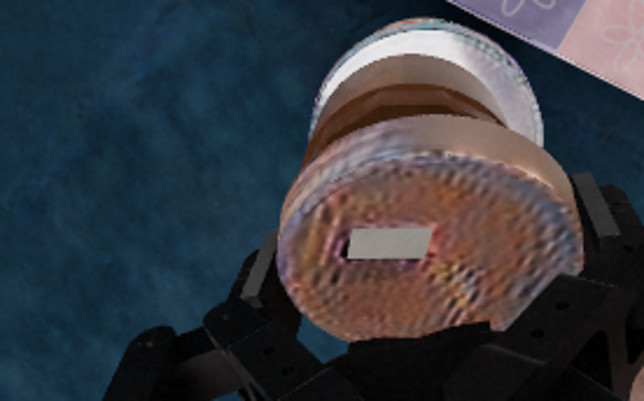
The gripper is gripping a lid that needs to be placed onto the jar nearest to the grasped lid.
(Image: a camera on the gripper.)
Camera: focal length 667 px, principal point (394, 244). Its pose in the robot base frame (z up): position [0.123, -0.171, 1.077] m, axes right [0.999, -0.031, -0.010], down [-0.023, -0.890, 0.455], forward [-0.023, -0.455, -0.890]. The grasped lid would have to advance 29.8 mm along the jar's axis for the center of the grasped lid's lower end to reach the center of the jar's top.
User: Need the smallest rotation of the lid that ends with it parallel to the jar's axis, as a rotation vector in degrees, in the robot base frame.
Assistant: [-21, -1, 0]

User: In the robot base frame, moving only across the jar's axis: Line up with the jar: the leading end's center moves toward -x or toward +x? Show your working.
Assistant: Move to the right ≈ -4.2 mm, along [1.00, 0.04, 0.00]
Move further from the camera ≈ 6.3 mm, along [0.04, -1.00, 0.00]
x: -4.2 × 1.0 + 6.3 × 0.04 = -3.9 mm
Final answer: -x

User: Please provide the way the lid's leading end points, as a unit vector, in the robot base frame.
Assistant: [-0.01, 0.35, -0.94]

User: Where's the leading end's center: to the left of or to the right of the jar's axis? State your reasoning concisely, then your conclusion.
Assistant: Leading end at (428, 232), jar at (412, 211)
Gap along the axis ≈ 29.8 mm
Pushed straight on, it lands at (424, 192)
Its miss has a component of 12.9 px to the right
Scale that way ≈ 3.04 px/mm
Offset = 12.9 / 3.04 = 4.2 mm
Final answer: Right

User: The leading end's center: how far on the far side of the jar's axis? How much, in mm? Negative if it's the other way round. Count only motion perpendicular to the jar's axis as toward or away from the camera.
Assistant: -6.3

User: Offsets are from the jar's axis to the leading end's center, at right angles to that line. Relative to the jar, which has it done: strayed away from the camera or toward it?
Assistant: toward

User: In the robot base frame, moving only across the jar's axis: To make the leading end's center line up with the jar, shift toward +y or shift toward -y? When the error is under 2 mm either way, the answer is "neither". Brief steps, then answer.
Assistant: Move to the right ≈ -4.2 mm, along [1.00, 0.04, 0.00]
Move further from the camera ≈ 6.3 mm, along [0.04, -1.00, 0.00]
y: -4.2 × 0.04 + 6.3 × -1.0 = -6.5 mm
Final answer: -y

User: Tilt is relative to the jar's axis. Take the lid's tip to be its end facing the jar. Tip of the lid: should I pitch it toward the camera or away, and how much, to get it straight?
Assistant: Away, 21°

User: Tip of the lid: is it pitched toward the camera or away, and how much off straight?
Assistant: Toward, 21°

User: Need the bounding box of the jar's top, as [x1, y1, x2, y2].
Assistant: [299, 99, 527, 306]

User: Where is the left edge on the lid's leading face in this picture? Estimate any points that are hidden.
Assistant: (283, 240)

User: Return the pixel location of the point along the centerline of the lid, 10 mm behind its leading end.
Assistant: (429, 258)

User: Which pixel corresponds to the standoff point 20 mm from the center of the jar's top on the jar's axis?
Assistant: (413, 237)

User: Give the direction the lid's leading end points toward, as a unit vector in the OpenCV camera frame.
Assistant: [-0.01, -0.74, 0.67]

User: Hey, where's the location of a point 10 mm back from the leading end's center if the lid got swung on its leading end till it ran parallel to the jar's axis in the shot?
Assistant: (429, 248)

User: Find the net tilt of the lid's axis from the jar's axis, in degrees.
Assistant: 21 deg
